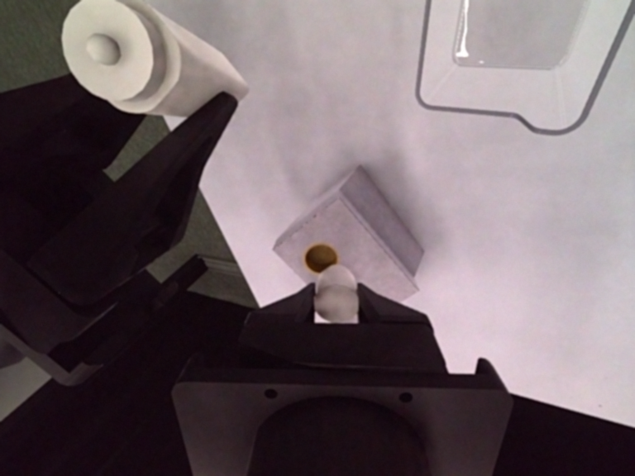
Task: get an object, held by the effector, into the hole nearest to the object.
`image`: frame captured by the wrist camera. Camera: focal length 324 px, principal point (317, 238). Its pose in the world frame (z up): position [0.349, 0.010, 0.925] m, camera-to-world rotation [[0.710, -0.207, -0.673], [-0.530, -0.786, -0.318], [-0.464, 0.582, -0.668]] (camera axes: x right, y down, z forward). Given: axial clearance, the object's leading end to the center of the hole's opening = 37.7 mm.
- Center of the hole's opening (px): (321, 259)
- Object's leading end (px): (336, 281)
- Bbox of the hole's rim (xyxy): [305, 244, 337, 273]
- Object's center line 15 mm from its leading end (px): (336, 293)
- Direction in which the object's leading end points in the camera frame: [0.05, -0.39, 0.92]
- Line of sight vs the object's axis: 31°
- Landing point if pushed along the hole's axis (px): (336, 255)
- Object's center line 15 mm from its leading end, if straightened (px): (336, 293)
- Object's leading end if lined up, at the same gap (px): (318, 285)
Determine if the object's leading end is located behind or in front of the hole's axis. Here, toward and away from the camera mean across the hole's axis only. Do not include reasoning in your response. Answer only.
In front
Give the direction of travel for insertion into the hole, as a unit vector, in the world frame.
[-0.50, 0.00, -0.87]
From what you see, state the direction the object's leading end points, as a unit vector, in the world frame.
[-0.50, -0.01, -0.87]
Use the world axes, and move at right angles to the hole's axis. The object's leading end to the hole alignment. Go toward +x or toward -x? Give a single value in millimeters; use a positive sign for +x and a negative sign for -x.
-10.2
